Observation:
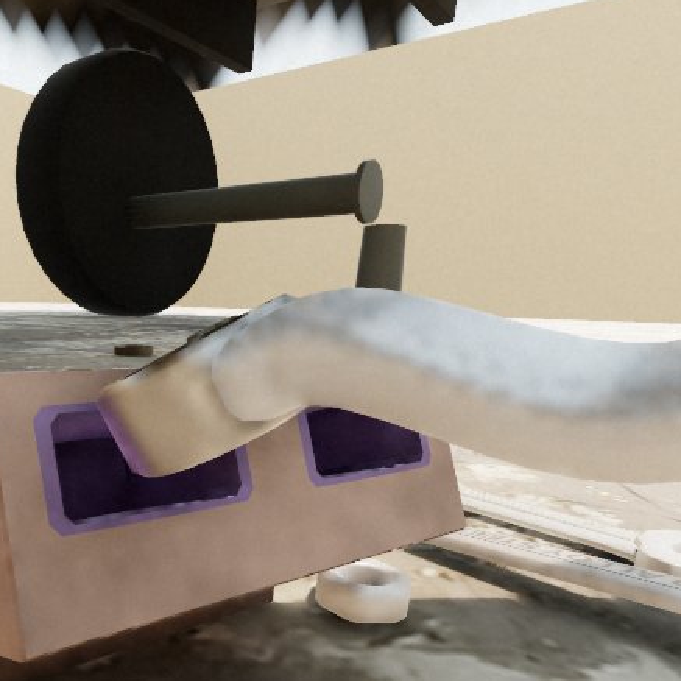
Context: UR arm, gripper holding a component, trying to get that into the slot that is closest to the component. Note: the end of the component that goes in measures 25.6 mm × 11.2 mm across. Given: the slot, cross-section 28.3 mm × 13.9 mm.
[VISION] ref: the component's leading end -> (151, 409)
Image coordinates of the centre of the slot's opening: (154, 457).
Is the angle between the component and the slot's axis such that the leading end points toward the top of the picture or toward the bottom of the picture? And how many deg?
0 deg

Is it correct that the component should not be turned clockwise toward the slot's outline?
No

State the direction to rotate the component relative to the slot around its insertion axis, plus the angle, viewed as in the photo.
clockwise, 22°

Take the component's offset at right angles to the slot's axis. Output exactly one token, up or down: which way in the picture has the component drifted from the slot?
up

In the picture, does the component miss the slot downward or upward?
It misses upward in the picture.

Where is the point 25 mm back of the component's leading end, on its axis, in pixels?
(288, 358)

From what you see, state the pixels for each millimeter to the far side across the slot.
6.3

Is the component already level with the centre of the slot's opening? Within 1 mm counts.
Yes

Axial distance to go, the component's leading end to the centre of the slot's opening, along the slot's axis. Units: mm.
1 mm

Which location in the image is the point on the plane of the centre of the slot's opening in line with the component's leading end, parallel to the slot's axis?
(149, 409)

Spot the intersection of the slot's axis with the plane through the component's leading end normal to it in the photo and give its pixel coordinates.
(156, 456)
